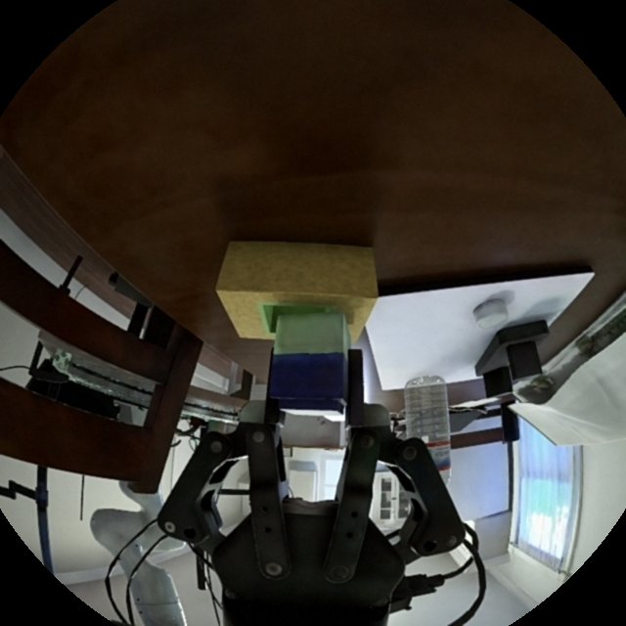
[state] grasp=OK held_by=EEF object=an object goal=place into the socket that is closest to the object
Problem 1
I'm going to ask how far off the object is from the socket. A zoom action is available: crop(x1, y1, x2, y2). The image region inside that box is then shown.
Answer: crop(200, 250, 420, 470)
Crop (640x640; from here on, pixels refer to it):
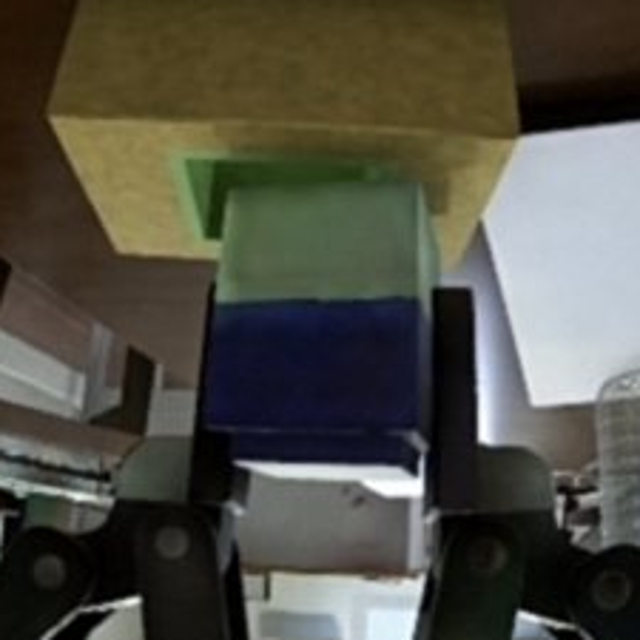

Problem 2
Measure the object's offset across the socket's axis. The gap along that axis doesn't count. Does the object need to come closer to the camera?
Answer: No.

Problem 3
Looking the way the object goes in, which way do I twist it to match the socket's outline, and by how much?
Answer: Clockwise, 16°

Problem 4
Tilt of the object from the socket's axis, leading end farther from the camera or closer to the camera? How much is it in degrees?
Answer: Closer, 1°

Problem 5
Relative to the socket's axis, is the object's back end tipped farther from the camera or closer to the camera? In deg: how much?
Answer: Farther, 1°

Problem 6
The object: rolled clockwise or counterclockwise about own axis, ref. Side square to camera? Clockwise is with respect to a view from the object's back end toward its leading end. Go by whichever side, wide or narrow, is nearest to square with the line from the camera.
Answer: Counterclockwise

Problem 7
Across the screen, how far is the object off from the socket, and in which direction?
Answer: 11 mm to the right

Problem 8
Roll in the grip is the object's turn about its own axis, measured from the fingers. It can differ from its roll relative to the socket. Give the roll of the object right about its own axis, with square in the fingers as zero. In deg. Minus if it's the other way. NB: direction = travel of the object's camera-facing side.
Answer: -12
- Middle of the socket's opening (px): (283, 207)
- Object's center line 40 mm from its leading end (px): (330, 450)
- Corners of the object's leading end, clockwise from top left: (226, 188), (418, 175), (440, 252), (282, 259)
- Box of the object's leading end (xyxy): [226, 175, 440, 259]
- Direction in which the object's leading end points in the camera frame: [0.05, -0.89, 0.46]
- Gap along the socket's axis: 5 mm
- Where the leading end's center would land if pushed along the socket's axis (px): (342, 198)
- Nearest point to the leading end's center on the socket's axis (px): (281, 232)
